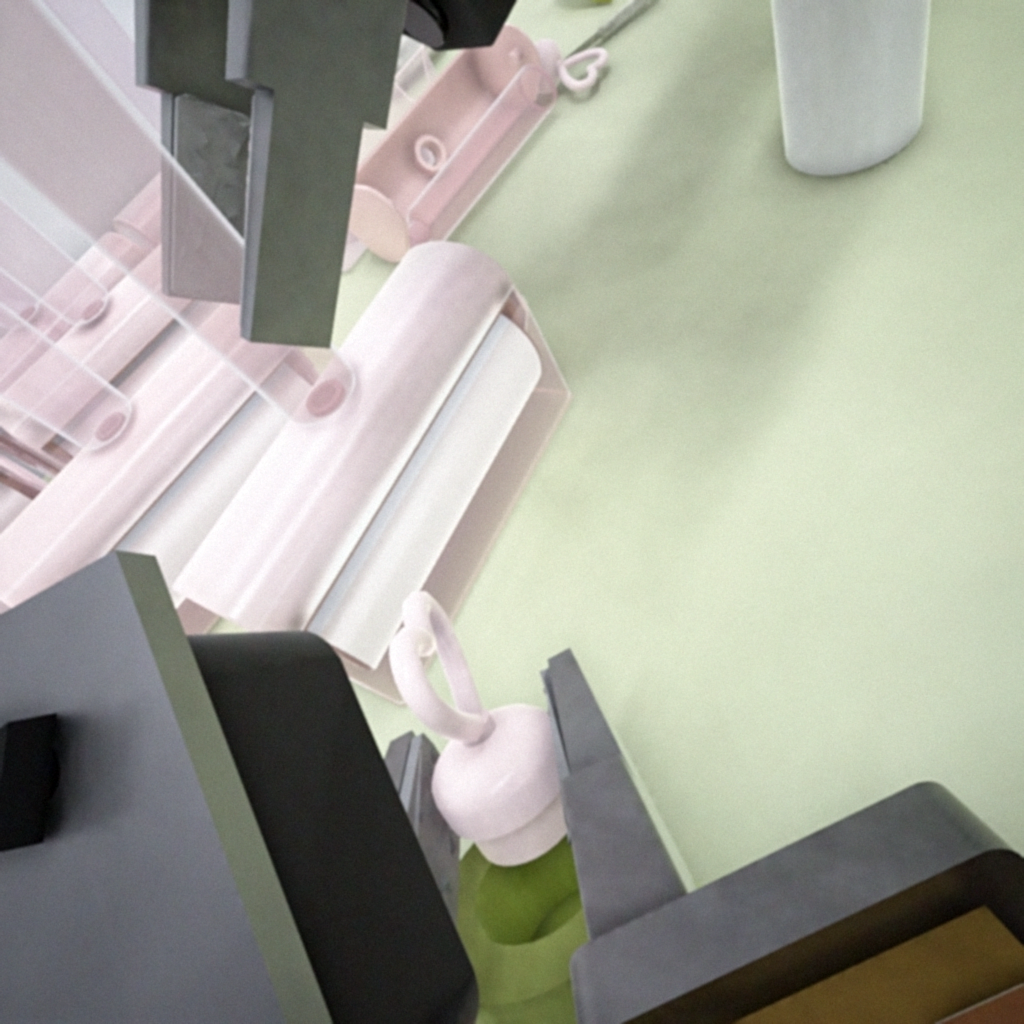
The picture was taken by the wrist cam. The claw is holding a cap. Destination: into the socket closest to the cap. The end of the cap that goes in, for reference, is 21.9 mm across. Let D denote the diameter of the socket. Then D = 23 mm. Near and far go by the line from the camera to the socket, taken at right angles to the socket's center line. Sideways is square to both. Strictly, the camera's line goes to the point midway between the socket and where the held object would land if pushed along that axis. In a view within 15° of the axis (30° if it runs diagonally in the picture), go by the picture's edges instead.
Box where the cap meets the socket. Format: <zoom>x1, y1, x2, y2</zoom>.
<zoom>250, 494, 780, 1024</zoom>
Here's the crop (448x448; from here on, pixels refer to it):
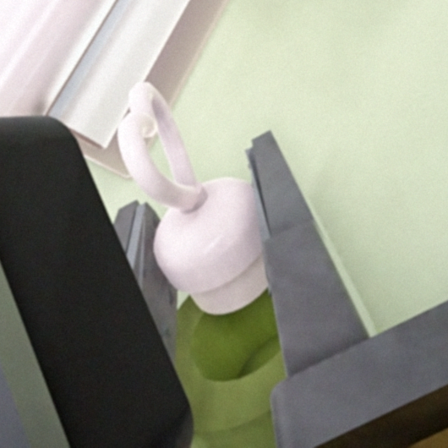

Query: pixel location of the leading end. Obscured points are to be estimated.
(237, 271)

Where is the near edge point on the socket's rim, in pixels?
(269, 360)

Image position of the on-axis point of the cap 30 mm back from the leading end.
(157, 144)

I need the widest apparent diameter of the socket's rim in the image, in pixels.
134 px

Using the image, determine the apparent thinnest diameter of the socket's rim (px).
82 px

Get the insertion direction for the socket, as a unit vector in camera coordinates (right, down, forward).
[0.50, 0.85, 0.18]

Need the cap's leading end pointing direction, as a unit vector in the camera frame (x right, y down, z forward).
[0.48, 0.85, 0.22]

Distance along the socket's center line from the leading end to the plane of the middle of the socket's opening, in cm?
0.6 cm

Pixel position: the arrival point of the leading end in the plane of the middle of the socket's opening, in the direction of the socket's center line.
(251, 294)

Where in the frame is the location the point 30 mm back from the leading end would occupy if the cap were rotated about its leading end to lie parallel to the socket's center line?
(154, 143)

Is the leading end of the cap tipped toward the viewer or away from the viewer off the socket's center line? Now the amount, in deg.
Away, 3 degrees

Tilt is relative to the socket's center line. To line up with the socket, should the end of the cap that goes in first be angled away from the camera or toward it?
toward

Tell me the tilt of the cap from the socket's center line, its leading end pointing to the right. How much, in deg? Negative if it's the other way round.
0

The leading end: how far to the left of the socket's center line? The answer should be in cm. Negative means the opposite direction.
-0.4

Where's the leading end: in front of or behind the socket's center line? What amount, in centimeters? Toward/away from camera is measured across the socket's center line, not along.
Behind, 0.5 cm
